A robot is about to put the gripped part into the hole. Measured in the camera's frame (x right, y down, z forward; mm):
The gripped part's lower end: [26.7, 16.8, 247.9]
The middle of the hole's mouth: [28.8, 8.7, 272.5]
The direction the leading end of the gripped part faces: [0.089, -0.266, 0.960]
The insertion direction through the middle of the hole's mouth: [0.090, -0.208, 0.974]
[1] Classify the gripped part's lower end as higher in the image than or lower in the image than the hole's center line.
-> Lower
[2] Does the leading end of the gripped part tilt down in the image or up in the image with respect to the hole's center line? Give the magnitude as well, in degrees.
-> 3 deg up
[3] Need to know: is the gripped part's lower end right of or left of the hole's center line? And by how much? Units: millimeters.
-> 0.2 mm right
